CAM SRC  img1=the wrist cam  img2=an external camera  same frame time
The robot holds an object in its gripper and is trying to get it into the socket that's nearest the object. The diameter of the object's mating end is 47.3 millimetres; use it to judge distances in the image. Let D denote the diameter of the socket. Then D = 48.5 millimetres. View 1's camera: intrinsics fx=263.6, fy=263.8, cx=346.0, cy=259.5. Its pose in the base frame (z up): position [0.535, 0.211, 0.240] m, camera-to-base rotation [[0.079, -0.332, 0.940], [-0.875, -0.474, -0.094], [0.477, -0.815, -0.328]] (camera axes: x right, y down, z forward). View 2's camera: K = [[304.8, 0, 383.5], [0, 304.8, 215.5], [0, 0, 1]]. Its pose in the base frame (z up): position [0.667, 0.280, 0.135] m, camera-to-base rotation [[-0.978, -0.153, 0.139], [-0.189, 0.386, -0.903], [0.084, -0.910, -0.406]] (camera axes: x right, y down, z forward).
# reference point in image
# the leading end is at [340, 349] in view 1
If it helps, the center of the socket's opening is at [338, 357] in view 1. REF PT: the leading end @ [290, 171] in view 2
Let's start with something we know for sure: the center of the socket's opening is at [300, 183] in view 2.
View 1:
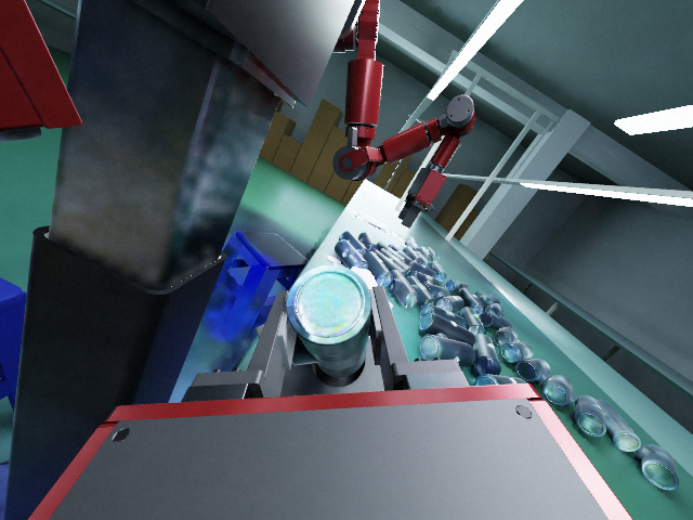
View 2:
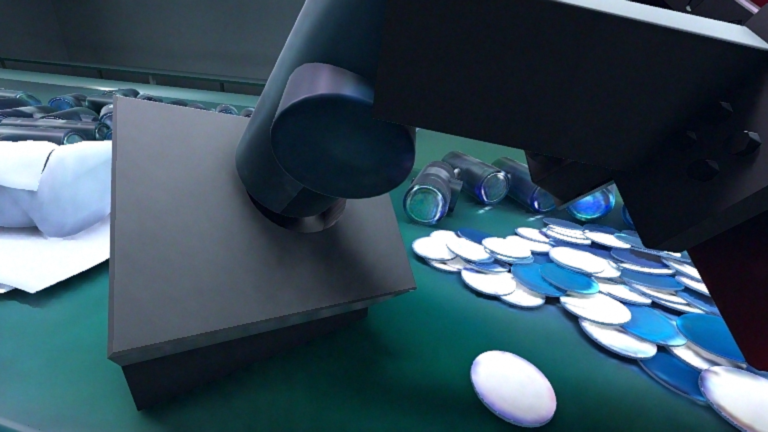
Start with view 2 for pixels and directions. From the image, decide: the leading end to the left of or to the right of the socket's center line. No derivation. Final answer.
Left

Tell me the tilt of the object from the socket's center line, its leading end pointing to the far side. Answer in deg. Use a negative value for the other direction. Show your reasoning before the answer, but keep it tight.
Leading end at [290, 171]
50 mm back along its center line: [347, 97]
If it were straight, that would be at [339, 94]
The difference has a component of 2.3 px to the far side
At about 1.81 px/mm, that's 2.3 / 1.81 = 1.3 mm
Its back end leans asin(1.3 / 50) = 1° that way, so its leading end points to the near side
Answer: -1
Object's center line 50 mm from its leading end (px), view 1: [336, 333]
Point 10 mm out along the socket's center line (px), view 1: [337, 354]
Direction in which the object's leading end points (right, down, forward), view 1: [0.04, 0.53, 0.85]
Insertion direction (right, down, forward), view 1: [0.06, 0.58, 0.82]
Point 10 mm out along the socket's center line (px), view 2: [307, 173]
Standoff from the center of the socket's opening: 3.1 mm
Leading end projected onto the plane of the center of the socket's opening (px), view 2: [288, 174]
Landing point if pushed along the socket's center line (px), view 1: [340, 350]

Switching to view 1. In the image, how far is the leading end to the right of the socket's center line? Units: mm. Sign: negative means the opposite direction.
3.4
